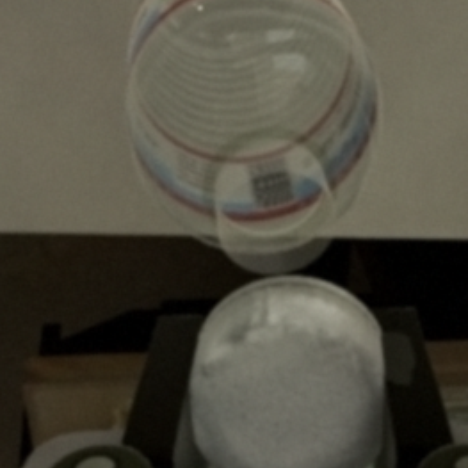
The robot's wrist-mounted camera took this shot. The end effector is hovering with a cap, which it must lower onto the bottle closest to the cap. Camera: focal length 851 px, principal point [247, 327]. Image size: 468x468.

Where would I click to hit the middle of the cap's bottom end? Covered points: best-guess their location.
[290, 364]
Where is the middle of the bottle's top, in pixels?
[270, 192]
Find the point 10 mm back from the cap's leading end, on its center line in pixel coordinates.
[289, 399]
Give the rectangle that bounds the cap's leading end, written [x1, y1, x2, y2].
[196, 276, 387, 444]
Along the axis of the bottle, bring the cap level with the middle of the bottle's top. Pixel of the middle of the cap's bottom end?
[250, 153]
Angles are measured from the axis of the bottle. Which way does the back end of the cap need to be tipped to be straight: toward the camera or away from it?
The back end needs to be tipped away from the camera.
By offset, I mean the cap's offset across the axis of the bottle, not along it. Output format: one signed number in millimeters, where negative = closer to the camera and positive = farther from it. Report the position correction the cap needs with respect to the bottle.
10
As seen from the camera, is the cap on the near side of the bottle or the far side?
near
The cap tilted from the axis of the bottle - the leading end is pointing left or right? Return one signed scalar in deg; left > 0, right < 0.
-7
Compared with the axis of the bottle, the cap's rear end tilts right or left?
Left
